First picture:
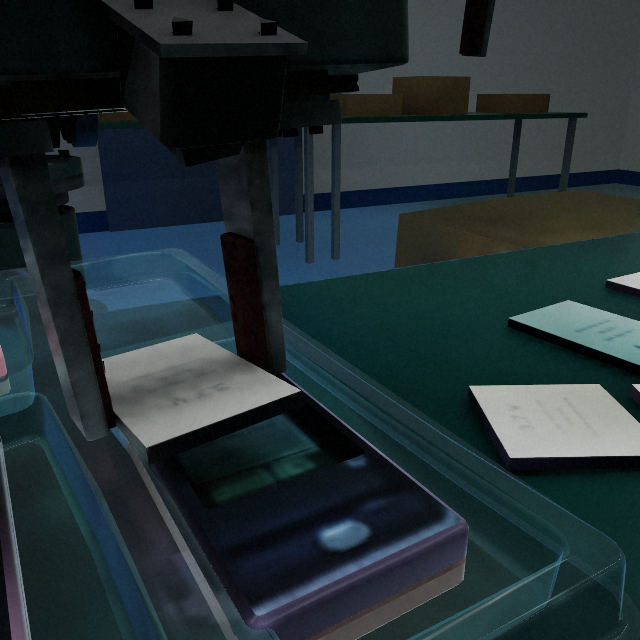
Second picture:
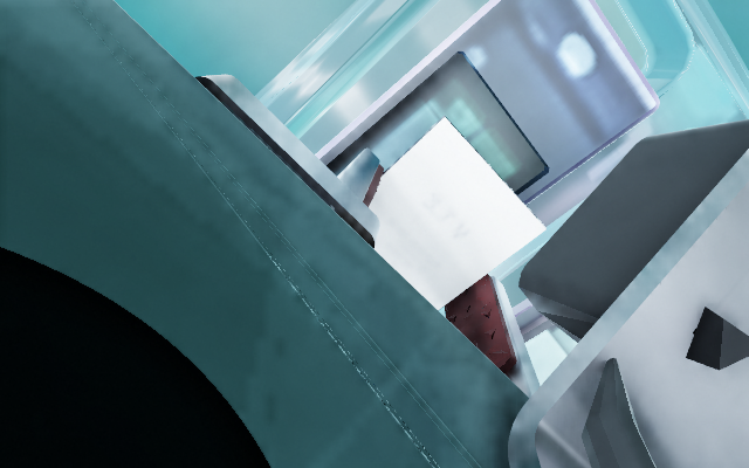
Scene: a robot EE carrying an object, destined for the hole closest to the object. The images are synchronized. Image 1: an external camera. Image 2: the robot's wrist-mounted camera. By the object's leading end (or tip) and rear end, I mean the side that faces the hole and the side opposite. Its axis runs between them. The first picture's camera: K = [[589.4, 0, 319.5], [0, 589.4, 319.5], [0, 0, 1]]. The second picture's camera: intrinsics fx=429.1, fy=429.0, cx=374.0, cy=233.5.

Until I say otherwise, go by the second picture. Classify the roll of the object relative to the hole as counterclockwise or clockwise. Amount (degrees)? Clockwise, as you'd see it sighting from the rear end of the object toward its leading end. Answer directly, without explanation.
Counterclockwise, 4°
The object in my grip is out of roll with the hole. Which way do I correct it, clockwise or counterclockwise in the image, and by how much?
Clockwise, by 4°.
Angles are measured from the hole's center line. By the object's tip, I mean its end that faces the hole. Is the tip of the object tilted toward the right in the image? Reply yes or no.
yes
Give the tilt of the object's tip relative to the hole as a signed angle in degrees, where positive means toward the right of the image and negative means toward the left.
+2°
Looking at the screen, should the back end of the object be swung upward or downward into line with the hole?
upward
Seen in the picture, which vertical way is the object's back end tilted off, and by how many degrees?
Down, 5°
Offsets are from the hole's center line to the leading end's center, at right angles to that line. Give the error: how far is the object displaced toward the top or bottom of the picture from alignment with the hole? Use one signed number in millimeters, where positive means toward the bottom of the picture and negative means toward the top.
+17 mm
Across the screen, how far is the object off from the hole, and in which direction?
1 mm to the left
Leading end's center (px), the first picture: (179, 392)
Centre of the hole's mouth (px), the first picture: (235, 417)
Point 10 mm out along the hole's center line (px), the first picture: (233, 386)
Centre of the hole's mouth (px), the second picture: (412, 187)
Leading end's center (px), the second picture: (406, 246)
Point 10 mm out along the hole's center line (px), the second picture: (412, 193)
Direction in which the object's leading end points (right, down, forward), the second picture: [0.12, -0.37, 0.92]
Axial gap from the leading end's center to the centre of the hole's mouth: 6 mm
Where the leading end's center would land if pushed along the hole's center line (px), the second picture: (406, 240)
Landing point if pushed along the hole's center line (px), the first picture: (181, 410)
